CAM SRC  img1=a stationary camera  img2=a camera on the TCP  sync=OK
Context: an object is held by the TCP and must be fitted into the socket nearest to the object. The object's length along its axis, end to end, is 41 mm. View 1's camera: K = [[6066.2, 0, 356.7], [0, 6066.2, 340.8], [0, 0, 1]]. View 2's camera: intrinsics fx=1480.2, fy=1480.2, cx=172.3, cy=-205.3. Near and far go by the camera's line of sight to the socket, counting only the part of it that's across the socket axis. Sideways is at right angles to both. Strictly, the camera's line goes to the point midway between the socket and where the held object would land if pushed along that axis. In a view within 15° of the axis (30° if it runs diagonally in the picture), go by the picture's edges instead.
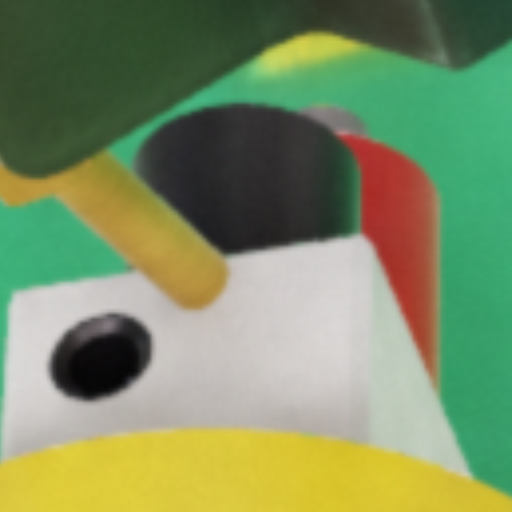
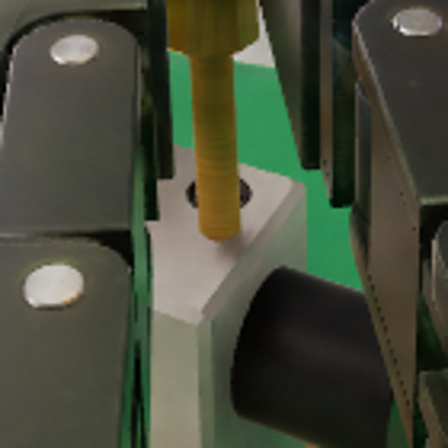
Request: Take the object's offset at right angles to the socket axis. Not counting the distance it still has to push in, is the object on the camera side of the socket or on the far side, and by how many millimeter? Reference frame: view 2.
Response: On the camera side, 9.2 mm.
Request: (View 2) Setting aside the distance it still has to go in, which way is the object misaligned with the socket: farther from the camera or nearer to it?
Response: Nearer
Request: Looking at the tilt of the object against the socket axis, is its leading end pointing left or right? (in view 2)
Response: Right
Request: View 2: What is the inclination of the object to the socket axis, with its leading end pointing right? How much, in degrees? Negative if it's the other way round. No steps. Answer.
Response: +2
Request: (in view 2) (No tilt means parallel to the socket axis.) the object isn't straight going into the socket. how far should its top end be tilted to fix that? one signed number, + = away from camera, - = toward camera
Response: -15°
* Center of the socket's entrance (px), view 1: [100, 357]
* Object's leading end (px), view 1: [204, 285]
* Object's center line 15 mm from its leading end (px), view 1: [101, 191]
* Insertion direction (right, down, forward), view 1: [0.27, 0.61, 0.75]
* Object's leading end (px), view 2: [220, 235]
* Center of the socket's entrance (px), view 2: [218, 193]
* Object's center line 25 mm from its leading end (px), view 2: [209, 26]
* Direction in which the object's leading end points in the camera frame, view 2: [0.05, 0.99, 0.12]
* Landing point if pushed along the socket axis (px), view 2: [220, 242]
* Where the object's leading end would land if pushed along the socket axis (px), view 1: [208, 293]
